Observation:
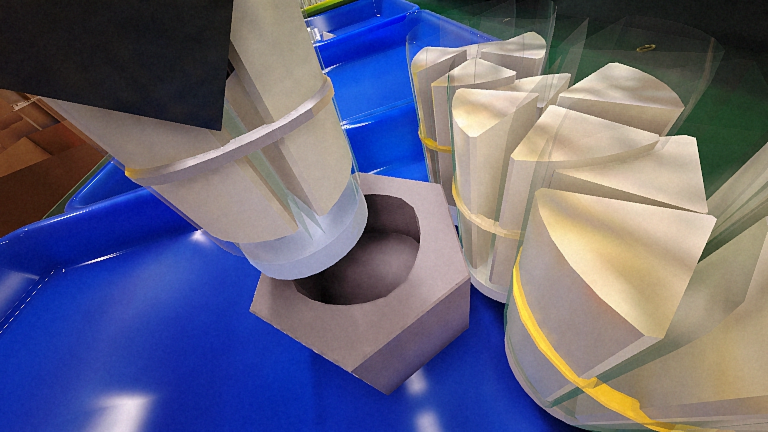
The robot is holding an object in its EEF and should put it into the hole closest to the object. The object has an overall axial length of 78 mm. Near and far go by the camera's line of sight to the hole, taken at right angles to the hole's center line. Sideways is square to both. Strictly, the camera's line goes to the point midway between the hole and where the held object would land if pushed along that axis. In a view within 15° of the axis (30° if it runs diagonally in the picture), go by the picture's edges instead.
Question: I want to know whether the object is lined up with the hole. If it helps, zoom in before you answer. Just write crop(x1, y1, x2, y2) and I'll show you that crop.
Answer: crop(130, 30, 510, 410)
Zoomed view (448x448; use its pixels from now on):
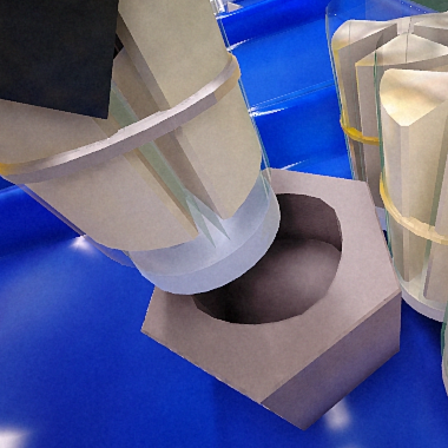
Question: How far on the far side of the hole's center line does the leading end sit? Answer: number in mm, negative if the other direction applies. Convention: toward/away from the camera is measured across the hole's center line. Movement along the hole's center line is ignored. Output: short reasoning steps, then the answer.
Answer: Leading end at x=214, y=233, hole at x=264, y=248
Gap along the axis ≈ 8.1 mm
Pushed straight in, it lands at x=226, y=251
Its miss has a component of 17.5 px to the far side
Scale that way ≈ 2.67 px/mm
Offset = 17.5 / 2.67 = 6.6 mm
Answer: 6.6
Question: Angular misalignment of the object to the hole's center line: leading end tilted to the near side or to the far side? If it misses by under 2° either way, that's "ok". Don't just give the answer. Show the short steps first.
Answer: If it were straight, the object would be seen about 49° from end-on
It's seen about 50° from end-on
Its top leans 50 - 49 = 1° to the far side, so its leading end points to the near side
Answer: ok
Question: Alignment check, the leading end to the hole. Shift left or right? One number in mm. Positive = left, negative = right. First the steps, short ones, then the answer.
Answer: Leading end at x=214, y=233, hole at x=264, y=248
Gap along the axis ≈ 8.1 mm
Pushed straight in, it lands at x=226, y=251
Its miss has a component of 33.7 px left
Scale that way ≈ 3.73 px/mm
Offset = 33.7 / 3.73 = 9.0 mm
Answer: -9.0
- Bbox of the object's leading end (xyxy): [147, 186, 281, 296]
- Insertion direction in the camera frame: [0.23, 0.65, 0.72]
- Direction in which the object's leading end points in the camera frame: [0.23, 0.67, 0.70]
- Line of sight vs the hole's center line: 41°
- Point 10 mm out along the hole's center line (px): x=251, y=224
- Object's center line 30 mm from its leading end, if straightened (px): x=143, y=133
